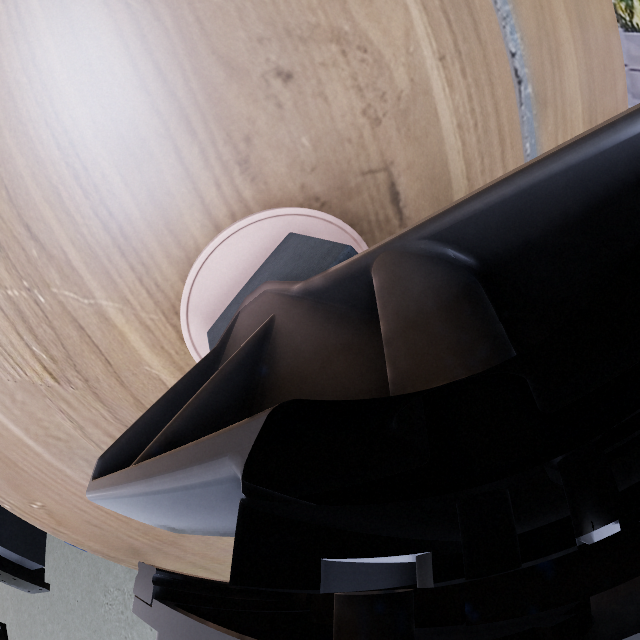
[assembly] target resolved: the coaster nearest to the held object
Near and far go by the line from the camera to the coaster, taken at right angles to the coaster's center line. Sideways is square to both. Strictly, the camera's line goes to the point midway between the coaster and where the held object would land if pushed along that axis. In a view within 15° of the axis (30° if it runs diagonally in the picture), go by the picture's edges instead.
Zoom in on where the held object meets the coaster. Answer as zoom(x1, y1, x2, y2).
zoom(140, 140, 450, 450)
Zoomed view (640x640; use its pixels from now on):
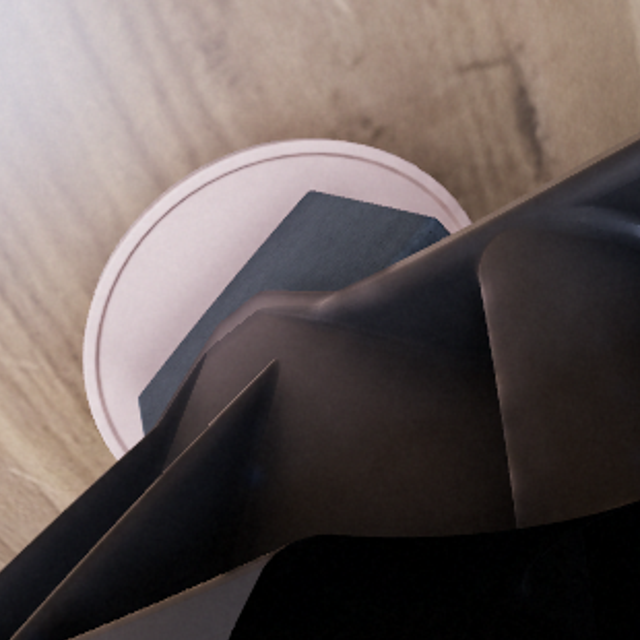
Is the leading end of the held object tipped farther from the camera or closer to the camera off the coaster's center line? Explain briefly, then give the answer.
Leading end at [313, 368]
10 mm back along its center line: [329, 384]
If it were straight, that would be at [329, 392]
The difference has a component of 6.5 px closer to the camera
At about 4.09 px/mm, that's 6.5 / 4.09 = 1.6 mm
Its rear end leans asin(1.6 / 10) = 9° that way, so its leading end points farther from the camera
Answer: Farther
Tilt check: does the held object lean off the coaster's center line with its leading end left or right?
Left
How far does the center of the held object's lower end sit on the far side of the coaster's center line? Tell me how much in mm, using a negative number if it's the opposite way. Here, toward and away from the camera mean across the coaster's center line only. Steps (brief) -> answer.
Leading end at [313, 368], coaster at [303, 356]
Gap along the axis ≈ 7.2 mm
Pushed straight on, it lands at [303, 352]
Its miss has a component of 3.0 px closer to the camera
Scale that way ≈ 3.84 px/mm
Offset = 3.0 / 3.84 = 0.8 mm
Answer: -0.8
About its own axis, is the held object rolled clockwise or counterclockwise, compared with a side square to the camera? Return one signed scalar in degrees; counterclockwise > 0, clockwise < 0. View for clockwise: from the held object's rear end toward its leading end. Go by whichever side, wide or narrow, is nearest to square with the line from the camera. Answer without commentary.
7
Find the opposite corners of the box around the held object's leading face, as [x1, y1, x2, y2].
[134, 187, 469, 519]
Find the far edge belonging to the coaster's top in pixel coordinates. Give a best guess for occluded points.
[381, 477]
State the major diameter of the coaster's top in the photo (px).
401
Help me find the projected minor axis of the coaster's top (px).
341
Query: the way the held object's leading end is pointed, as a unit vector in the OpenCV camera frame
[-0.38, -0.32, 0.87]
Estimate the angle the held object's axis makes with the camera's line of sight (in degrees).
26
